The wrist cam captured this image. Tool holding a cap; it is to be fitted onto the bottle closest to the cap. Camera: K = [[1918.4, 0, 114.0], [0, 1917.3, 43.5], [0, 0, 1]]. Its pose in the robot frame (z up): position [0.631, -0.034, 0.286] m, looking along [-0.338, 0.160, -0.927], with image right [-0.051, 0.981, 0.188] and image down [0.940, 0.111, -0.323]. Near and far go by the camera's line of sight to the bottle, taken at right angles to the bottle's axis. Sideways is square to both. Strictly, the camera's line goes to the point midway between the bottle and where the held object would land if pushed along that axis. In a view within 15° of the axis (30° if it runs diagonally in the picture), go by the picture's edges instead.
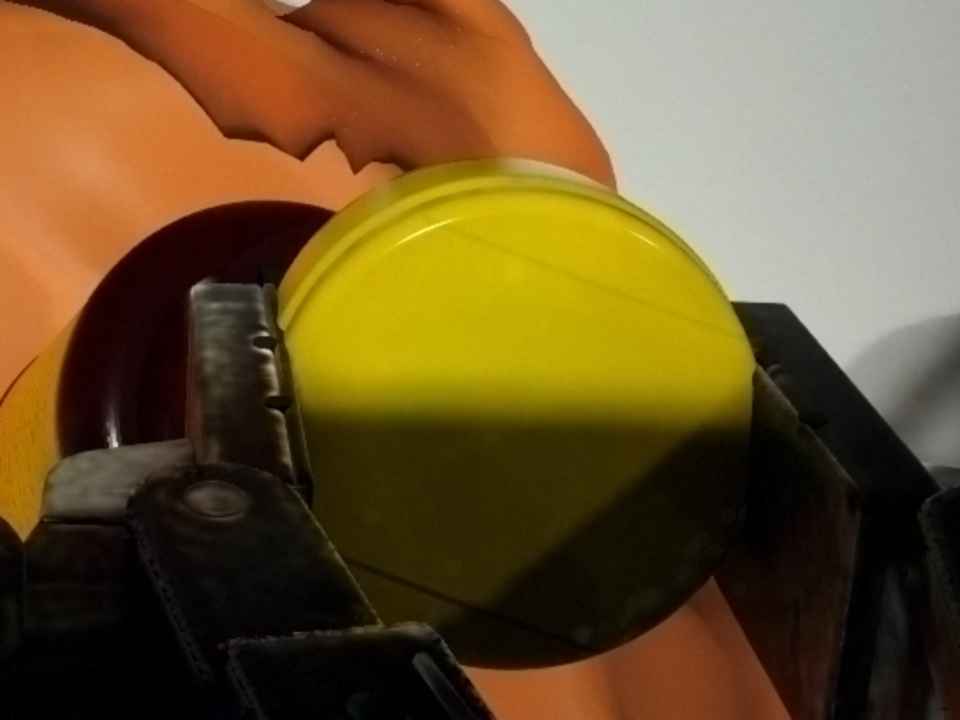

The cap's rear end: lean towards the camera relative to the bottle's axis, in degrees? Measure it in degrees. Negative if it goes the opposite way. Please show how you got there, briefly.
Leading end at (485, 382)
10 mm back along its center line: (506, 420)
If it were straight, that would be at (530, 362)
The difference has a component of 40.8 px nearer to the camera
At about 11.19 px/mm, that's 40.8 / 11.19 = 3.6 mm
Its rear end leans asin(3.6 / 10) = 21° that way, so its leading end points further from the camera
Final answer: 21
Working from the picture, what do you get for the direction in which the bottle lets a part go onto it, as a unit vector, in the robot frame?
[0.00, 0.00, -1.00]
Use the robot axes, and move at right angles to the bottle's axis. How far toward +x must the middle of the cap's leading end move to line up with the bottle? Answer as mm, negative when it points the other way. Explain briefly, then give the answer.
Move toward the bottom of the picture ≈ -5.0 mm, along [0.88, 0.47, 0.00]
Move further from the camera ≈ -3.2 mm, along [-0.47, 0.88, 0.00]
x: -5.0 × 0.88 + -3.2 × -0.47 = -2.9 mm
Final answer: -2.9
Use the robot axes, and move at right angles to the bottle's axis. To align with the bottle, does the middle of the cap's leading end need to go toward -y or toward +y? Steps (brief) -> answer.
Move toward the bottom of the picture ≈ -5.0 mm, along [0.88, 0.47, 0.00]
Move further from the camera ≈ -3.2 mm, along [-0.47, 0.88, 0.00]
y: -5.0 × 0.47 + -3.2 × 0.88 = -5.2 mm
Final answer: -y
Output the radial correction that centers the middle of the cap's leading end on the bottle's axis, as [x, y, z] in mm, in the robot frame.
[-2.9, -5.2, 0.0]
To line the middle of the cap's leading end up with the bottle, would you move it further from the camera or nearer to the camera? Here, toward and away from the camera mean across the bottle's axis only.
Nearer
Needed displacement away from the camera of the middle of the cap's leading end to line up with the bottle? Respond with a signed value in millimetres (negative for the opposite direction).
-3.2
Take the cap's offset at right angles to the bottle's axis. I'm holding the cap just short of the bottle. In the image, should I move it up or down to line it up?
up
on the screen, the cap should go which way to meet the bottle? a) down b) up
b
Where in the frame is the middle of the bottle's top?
(352, 383)
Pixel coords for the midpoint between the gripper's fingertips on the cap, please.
(475, 394)
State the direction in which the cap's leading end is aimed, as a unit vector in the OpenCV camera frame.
[0.02, -0.14, 0.99]
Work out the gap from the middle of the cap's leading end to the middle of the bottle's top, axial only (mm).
22.1 mm
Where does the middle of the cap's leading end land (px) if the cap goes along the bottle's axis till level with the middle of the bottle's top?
(402, 418)
